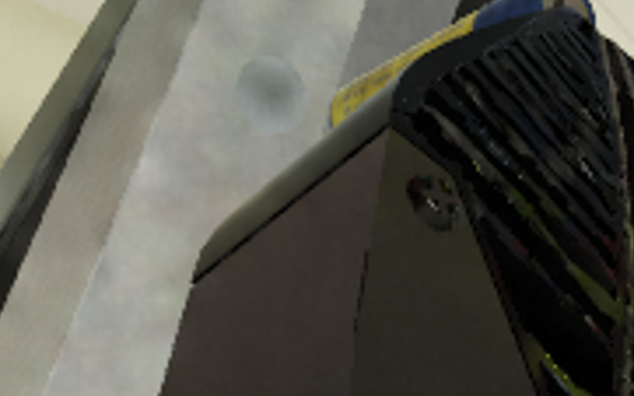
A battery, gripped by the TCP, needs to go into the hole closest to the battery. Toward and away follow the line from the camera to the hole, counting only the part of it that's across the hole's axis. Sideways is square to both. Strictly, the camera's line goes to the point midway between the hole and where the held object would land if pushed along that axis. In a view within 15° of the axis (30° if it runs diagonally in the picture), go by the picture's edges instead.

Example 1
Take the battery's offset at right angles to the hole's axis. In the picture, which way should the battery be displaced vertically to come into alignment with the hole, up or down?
Up

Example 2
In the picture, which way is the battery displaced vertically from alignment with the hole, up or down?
Down

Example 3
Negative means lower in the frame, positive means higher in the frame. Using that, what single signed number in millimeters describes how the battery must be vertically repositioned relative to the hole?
+9.0 mm

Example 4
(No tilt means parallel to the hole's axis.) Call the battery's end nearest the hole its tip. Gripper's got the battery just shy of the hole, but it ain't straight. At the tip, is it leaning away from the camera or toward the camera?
Toward

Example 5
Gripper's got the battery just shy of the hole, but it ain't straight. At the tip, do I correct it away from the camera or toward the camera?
Away

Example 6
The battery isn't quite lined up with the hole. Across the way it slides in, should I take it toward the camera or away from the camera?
toward

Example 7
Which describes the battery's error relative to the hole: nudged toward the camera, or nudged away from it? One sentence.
It's nudged away from the camera.

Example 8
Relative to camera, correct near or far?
Near
